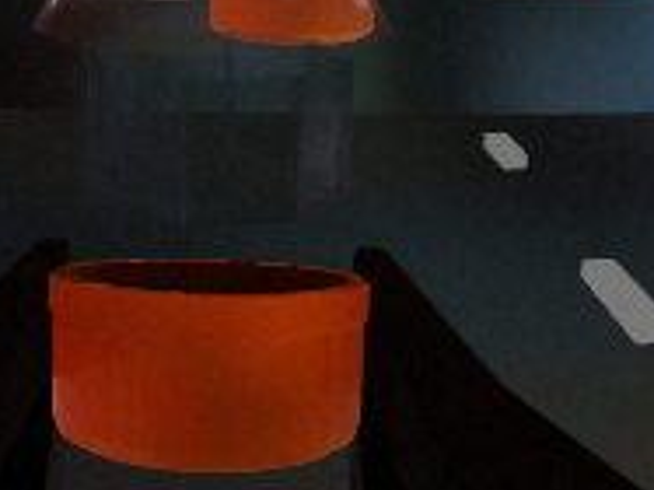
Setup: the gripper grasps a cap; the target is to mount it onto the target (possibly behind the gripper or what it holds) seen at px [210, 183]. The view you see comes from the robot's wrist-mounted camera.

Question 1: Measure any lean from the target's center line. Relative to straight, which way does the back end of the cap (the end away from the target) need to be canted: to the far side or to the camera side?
Far side
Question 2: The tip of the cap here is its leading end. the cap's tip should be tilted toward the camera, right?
yes
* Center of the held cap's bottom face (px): (209, 275)
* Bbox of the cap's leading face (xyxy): [48, 259, 371, 296]
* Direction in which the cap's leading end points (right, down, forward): [0.03, -0.99, 0.13]
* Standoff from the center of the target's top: 9.6 mm
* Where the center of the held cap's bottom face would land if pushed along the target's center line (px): (210, 182)
